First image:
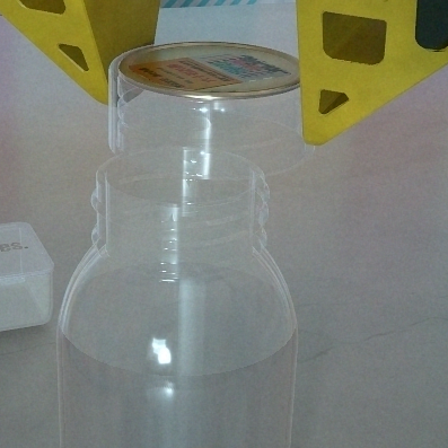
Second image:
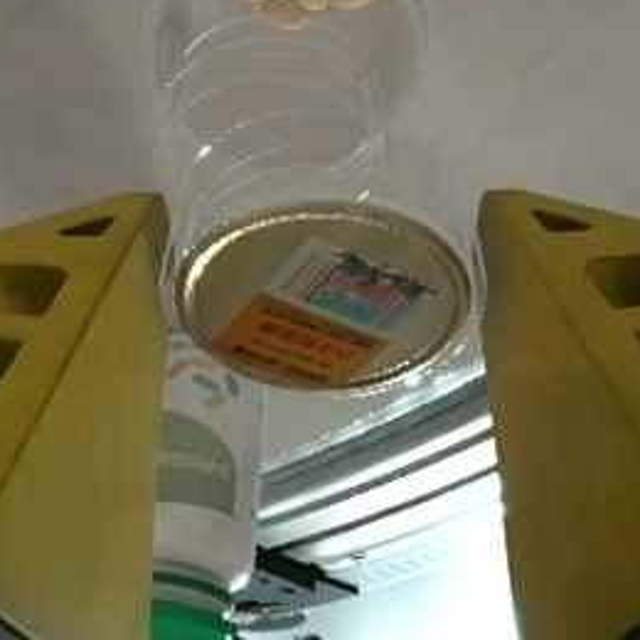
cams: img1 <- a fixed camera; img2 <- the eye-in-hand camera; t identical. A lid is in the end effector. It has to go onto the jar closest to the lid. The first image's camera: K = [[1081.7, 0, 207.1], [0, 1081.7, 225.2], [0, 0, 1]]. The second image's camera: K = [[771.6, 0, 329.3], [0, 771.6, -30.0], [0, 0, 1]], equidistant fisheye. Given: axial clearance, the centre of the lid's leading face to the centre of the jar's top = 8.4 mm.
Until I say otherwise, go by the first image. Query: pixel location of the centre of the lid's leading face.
(211, 143)
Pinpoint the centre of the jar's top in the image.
(180, 173)
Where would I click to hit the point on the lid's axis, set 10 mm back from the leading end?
(213, 92)
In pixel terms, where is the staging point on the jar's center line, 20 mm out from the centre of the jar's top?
(182, 75)
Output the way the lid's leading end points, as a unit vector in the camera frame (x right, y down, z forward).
[-0.03, 0.91, 0.41]
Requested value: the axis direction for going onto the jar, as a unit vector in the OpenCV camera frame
[-0.03, 0.91, 0.40]
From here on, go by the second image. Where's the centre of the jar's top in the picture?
(270, 171)
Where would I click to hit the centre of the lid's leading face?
(324, 226)
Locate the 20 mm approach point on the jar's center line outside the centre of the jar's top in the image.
(258, 275)
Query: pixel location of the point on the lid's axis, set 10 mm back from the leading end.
(323, 281)
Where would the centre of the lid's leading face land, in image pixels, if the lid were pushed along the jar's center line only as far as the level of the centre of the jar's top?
(324, 185)
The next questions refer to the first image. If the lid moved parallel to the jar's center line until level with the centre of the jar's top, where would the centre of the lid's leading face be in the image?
(210, 184)
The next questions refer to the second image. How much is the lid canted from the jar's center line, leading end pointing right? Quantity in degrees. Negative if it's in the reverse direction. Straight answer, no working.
0
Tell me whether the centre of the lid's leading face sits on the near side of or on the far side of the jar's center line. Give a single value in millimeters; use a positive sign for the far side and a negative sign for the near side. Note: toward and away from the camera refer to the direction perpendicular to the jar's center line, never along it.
1.9
